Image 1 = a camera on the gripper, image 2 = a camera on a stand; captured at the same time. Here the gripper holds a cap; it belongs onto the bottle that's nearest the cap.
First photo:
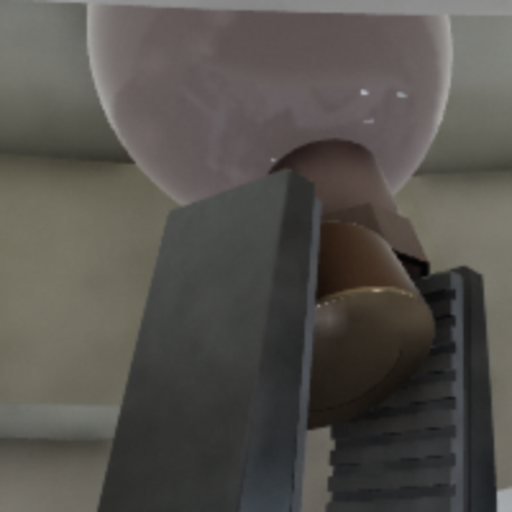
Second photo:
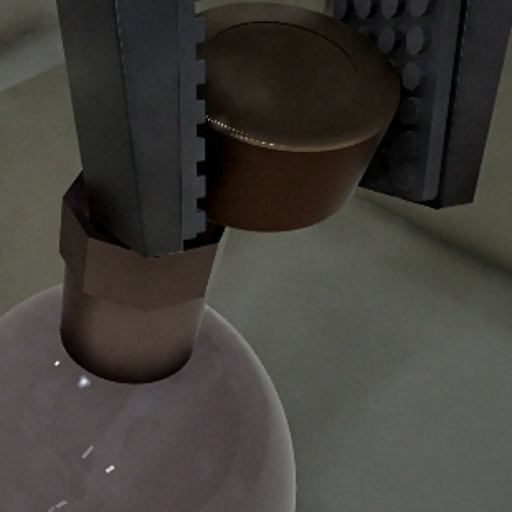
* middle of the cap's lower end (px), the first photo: [301, 295]
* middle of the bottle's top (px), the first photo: [362, 298]
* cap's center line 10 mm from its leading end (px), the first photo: [326, 344]
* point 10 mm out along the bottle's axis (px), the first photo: [380, 348]
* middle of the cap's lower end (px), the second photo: [247, 157]
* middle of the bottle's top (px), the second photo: [149, 200]
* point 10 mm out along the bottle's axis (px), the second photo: [160, 136]
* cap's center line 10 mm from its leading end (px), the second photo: [269, 96]
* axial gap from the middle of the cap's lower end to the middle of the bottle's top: 4.1 mm
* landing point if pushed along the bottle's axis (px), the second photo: [240, 182]
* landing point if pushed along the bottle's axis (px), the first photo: [295, 274]

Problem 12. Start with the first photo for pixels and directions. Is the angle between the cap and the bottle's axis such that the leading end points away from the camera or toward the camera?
away

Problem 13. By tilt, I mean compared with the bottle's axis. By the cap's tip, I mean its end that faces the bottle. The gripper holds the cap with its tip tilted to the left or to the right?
The tip is tilted to the left.

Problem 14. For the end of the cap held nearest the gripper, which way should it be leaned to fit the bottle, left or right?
left

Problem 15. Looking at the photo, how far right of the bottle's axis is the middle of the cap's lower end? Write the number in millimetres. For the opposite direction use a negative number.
-8.6

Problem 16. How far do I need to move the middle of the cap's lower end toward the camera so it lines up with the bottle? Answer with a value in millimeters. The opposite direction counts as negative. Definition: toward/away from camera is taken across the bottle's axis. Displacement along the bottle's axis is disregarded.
-11.4

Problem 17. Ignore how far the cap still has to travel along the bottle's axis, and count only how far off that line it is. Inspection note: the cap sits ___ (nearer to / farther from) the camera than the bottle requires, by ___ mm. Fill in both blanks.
Nearer to, 11.4 mm
